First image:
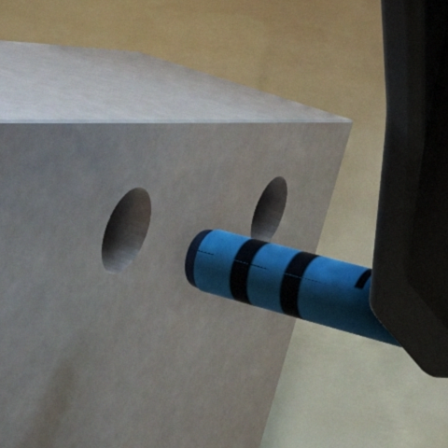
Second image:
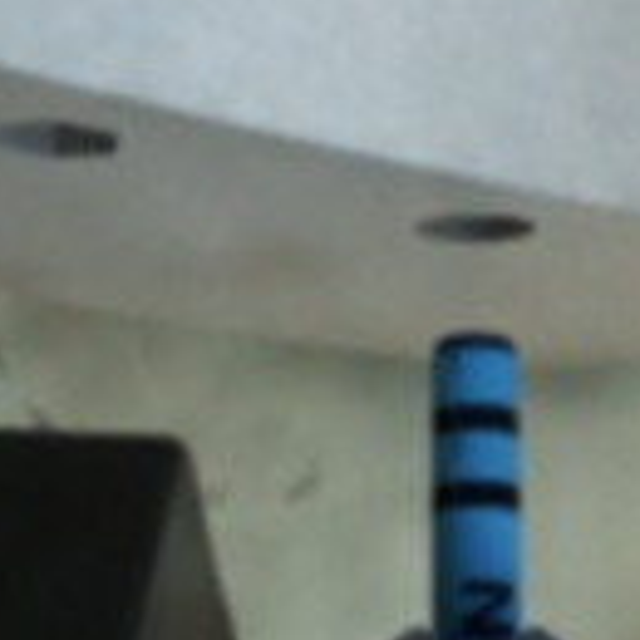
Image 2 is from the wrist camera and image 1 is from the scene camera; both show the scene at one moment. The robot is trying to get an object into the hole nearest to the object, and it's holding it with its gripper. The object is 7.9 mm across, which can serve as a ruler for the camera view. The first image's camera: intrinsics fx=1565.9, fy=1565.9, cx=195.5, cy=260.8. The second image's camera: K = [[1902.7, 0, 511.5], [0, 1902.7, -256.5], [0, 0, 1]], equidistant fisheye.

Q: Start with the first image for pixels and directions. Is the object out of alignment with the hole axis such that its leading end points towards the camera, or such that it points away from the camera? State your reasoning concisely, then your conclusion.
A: If it were straight, the object would be seen about 67° from end-on
It's seen about 59° from end-on
Its tail end leans 67 - 59 = 8° towards the camera, so its leading end points away from the camera
Final answer: Away
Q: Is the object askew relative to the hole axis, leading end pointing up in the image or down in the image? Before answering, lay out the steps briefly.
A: Leading end at [199, 257]
20 mm back along its center line: [341, 295]
If it were straight, that would be at [344, 311]
The difference has a component of 14.0 px up in the image
At about 8.47 px/mm, that's 14.0 / 8.47 = 1.7 mm
Its tail end leans asin(1.7 / 20) = 5° that way, so its leading end points down in the image
Final answer: Down
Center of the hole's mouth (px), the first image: [126, 230]
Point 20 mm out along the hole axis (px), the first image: [265, 282]
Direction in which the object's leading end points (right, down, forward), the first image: [-0.83, -0.22, 0.51]
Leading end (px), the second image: [474, 342]
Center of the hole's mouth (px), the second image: [474, 229]
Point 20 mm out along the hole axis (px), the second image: [476, 442]
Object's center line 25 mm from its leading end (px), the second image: [476, 610]
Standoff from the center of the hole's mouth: 10.8 mm
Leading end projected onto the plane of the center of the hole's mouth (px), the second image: [473, 228]
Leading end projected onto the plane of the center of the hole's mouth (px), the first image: [126, 230]
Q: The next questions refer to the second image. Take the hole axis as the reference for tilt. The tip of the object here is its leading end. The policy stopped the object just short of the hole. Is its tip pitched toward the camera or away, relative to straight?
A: Its tip is pitched away from the camera.
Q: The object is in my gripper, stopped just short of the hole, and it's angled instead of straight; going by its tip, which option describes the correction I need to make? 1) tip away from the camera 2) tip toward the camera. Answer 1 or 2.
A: 2
